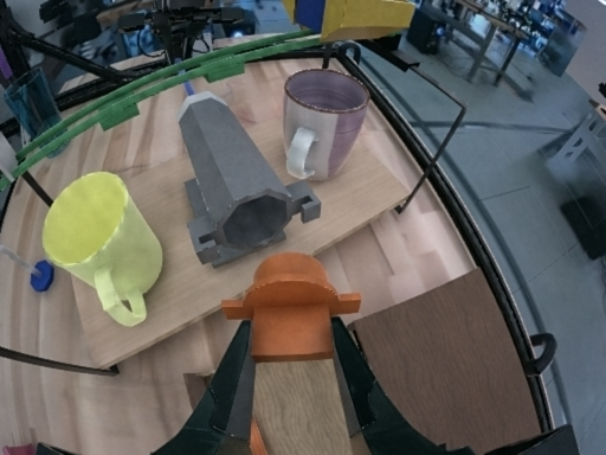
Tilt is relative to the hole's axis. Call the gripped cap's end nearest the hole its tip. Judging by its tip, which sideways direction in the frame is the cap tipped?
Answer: Right
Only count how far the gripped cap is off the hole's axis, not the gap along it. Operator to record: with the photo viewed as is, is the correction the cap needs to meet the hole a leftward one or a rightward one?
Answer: Leftward
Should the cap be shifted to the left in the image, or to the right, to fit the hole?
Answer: It should be shifted to the left.
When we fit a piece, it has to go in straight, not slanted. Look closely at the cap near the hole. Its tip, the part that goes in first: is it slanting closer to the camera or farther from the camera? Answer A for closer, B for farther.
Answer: B
